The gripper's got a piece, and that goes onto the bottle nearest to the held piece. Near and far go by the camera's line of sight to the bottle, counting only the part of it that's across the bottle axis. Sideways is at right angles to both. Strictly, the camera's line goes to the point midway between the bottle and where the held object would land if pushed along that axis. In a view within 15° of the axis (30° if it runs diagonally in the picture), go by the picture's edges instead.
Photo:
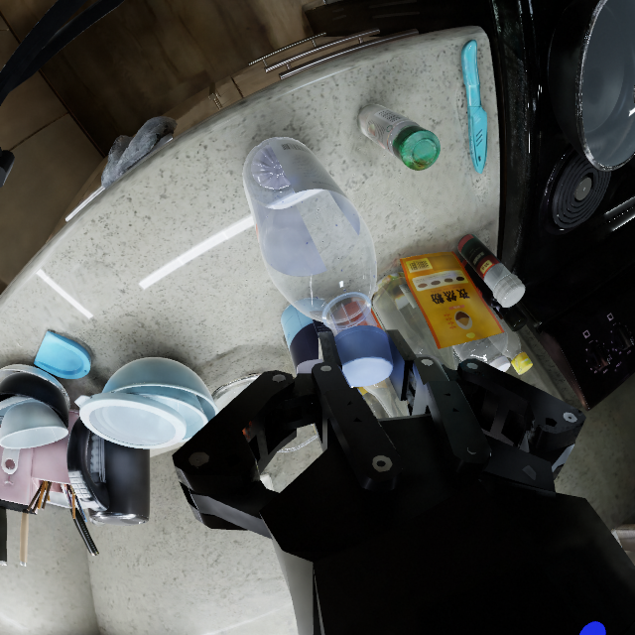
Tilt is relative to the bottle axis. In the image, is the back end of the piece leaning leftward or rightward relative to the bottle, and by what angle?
Leftward, 12°

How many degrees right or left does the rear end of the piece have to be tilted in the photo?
12° right.

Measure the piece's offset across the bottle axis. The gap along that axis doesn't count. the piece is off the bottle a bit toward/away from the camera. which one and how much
toward, 5.9 mm
